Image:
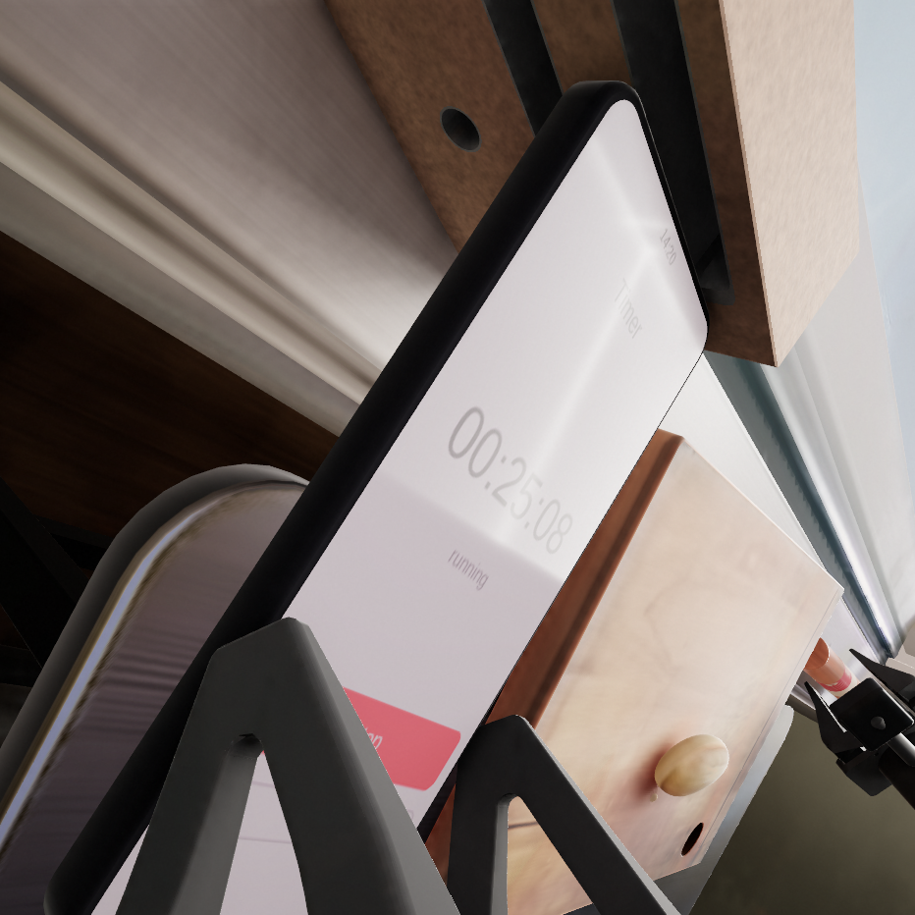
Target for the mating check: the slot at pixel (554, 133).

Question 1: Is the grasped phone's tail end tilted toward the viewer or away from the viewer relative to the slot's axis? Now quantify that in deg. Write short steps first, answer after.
If it were straight, the grasped phone would be seen about 53° from end-on
It's seen about 57° from end-on
Its tail end leans 57 - 53 = 4° away from the viewer, so its leading end points toward the viewer
Answer: 4° away

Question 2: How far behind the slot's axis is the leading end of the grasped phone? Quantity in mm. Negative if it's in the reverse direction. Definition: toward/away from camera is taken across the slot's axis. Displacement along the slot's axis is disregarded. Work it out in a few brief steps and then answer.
Leading end at (662, 217), slot at (554, 133)
Gap along the axis ≈ 4.8 mm
Pushed straight in, it lands at (675, 200)
Its miss has a component of 28.8 px toward the viewer
Scale that way ≈ 3.47 px/mm
Offset = 28.8 / 3.47 = 8.3 mm
Answer: -8.3

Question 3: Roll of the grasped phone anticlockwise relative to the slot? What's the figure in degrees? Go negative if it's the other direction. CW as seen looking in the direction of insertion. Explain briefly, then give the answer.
Across its leading end, its midline runs from (641, 215) to (683, 220)
Matched to the slot, that would run from (641, 215) to (683, 219)
So it's rolled about 2° clockwise
Answer: -2

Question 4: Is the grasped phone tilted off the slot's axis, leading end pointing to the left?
yes
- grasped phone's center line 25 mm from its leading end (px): (596, 322)
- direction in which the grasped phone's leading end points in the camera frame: [0.53, -0.84, 0.10]
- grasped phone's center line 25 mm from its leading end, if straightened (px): (589, 311)
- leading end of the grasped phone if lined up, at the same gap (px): (540, 149)
